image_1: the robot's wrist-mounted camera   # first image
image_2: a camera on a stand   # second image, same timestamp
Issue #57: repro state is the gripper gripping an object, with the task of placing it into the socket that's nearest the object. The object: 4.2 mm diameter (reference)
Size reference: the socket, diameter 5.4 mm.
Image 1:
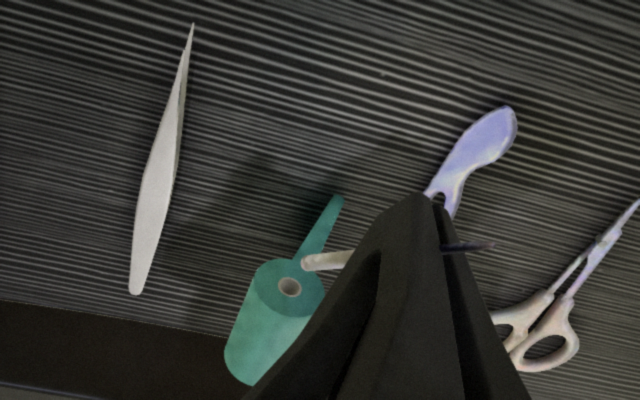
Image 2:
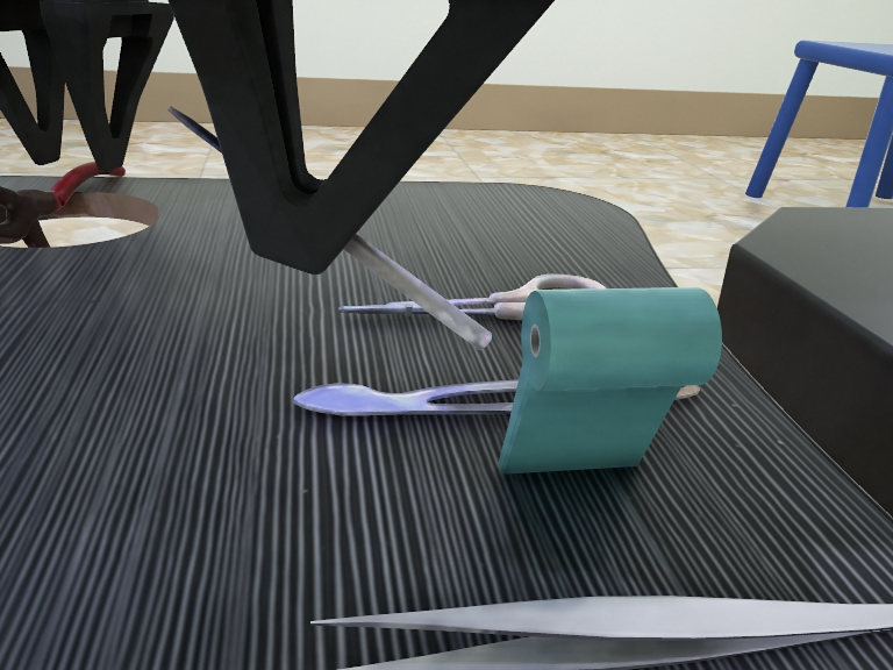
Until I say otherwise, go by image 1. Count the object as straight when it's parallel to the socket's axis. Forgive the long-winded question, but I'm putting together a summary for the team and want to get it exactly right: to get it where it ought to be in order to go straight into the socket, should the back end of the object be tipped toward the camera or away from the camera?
Away
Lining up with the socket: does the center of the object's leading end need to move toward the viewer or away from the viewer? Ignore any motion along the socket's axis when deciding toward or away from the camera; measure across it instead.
toward
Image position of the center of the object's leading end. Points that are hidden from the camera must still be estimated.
(307, 263)
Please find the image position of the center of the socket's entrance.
(289, 286)
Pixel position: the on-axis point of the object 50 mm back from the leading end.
(414, 252)
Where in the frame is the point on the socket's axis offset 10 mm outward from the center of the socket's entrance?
(300, 263)
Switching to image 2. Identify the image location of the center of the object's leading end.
(486, 342)
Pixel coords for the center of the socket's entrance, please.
(535, 340)
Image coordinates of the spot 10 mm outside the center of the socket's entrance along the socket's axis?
(486, 341)
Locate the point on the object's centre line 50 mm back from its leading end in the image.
(277, 188)
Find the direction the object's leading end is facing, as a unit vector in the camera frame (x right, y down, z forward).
[0.79, 0.58, 0.21]
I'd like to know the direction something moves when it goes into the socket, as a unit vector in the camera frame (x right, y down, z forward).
[0.98, -0.02, 0.18]
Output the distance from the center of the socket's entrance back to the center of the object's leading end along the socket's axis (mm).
9 mm
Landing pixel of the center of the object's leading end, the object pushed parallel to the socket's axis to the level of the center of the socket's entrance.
(532, 341)
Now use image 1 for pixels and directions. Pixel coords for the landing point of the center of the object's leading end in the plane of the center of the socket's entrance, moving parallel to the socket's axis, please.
(296, 285)
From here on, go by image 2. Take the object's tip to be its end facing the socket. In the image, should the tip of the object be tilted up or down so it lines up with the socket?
up
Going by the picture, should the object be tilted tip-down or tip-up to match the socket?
tip-up
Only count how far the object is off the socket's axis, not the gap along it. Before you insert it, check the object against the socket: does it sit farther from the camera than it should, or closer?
Farther
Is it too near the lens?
No
